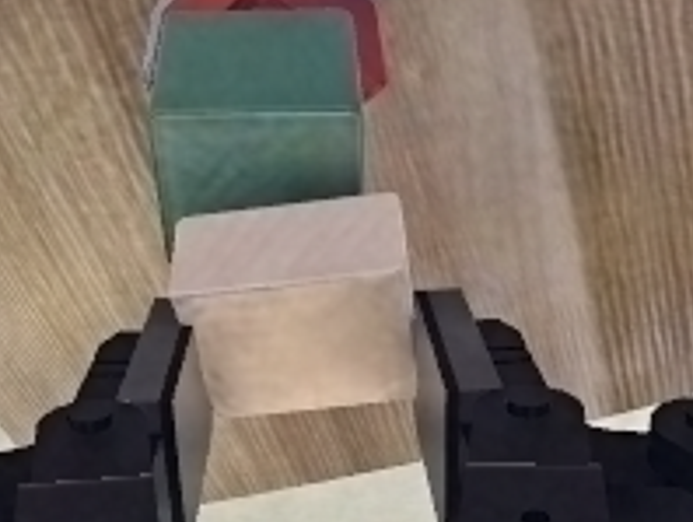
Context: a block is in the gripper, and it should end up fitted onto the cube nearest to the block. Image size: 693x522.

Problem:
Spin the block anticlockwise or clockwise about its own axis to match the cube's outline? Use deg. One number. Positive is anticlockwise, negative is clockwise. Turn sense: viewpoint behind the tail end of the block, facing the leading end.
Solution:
-8
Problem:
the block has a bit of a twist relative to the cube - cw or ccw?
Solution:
ccw
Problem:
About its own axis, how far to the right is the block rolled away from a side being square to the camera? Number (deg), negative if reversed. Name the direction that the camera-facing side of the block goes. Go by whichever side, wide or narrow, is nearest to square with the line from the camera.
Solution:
-9
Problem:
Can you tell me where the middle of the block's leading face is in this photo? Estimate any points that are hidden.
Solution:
(302, 271)
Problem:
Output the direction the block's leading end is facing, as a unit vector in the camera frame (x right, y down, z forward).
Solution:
[-0.06, -0.66, 0.75]
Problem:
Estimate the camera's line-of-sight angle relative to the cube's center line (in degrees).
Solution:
39°
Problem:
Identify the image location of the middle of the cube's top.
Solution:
(260, 195)
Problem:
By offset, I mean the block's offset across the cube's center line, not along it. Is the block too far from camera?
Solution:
Yes
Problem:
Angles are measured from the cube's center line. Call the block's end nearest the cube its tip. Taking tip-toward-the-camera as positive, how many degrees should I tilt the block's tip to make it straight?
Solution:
-6 degrees
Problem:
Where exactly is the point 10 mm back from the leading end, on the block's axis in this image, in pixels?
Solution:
(303, 325)
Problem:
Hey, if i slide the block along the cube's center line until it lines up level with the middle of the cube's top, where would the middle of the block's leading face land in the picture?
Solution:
(301, 237)
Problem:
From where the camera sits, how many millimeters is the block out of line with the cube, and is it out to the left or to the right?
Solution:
6.0 mm, to the right
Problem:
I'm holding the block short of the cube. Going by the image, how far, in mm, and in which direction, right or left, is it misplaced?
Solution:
6.0 mm, right
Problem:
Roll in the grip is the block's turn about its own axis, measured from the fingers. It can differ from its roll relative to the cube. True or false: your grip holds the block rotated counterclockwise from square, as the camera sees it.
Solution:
True
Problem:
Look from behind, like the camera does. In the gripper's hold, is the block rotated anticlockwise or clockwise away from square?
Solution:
It's rotated anticlockwise by 8 degrees.
